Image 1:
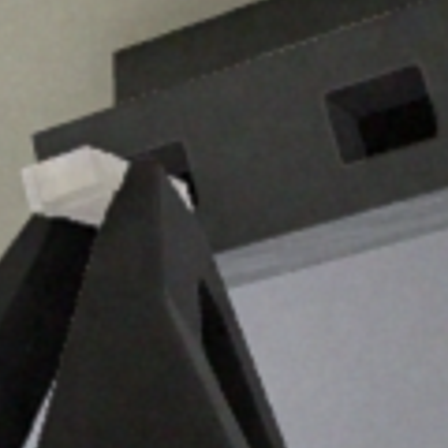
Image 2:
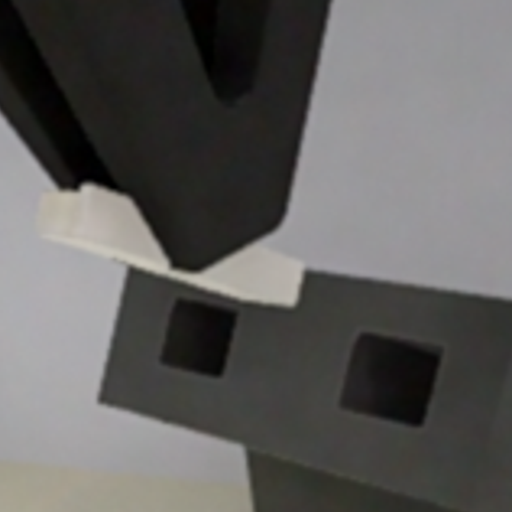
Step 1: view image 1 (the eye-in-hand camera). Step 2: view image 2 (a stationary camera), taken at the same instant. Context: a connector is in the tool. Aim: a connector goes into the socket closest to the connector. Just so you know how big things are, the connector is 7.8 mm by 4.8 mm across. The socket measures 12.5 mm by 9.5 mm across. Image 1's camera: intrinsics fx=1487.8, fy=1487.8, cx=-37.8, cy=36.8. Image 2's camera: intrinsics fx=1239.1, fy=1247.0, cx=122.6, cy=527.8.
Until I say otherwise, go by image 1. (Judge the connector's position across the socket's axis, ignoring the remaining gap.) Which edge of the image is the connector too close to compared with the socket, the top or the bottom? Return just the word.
bottom

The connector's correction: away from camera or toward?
Away from the camera.

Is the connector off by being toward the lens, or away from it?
Toward the lens, 9 mm.
